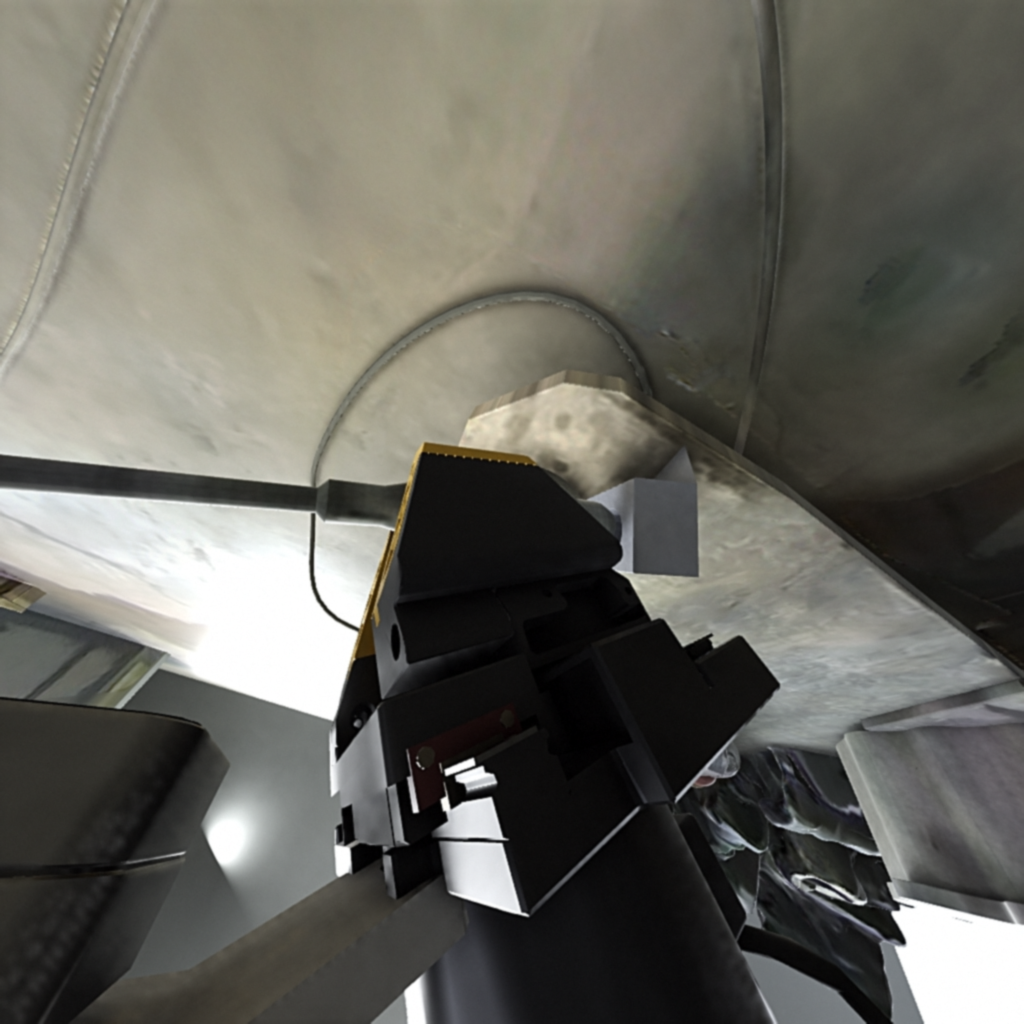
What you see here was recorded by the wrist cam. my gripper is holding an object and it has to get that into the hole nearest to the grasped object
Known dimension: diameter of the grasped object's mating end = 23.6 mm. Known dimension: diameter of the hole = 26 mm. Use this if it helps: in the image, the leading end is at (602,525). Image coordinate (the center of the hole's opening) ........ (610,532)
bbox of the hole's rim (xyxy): [600, 507, 621, 556]
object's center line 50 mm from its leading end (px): (523,518)
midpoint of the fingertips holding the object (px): (422,482)
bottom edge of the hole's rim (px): (608,556)
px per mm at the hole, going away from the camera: 0.8
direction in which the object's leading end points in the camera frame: [0.84, 0.08, 0.53]
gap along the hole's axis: 6.9 mm
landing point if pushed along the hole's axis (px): (614,526)
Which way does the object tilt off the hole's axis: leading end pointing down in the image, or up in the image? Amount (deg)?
0°
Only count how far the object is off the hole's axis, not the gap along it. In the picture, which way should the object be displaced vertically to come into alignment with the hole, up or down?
Down
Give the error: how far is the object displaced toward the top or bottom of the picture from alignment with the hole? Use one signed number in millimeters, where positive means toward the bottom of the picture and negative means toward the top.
-3.1 mm
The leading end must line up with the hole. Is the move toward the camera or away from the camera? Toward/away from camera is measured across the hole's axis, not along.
away
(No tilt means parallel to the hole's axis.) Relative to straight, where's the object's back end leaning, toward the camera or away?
It's leaning toward the camera.
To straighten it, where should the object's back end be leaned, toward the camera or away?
It should be leaned away from the camera.
